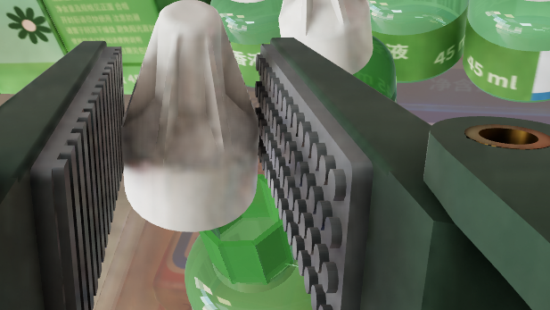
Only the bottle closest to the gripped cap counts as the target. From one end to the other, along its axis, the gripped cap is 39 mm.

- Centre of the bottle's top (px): (240, 208)
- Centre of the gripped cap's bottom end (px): (190, 182)
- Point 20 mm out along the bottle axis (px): (222, 150)
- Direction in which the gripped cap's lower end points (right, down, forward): [0.01, 0.72, 0.70]
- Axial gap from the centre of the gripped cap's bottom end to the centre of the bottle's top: 16.8 mm
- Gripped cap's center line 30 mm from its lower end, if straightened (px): (147, 72)
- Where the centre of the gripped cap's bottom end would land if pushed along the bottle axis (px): (209, 229)

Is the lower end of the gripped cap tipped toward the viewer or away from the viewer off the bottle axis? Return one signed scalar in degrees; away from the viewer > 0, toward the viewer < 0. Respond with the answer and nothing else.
-1

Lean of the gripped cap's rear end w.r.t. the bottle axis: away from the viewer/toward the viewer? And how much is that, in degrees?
Away, 1 degree

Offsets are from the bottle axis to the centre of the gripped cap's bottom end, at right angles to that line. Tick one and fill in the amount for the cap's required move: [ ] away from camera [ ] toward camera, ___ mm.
Away from camera, 2.5 mm

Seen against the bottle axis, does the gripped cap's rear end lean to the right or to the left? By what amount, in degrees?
Right, 15 degrees

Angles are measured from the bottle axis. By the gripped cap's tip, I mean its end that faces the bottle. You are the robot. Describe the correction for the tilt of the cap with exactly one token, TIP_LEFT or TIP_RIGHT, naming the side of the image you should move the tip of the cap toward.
TIP_RIGHT
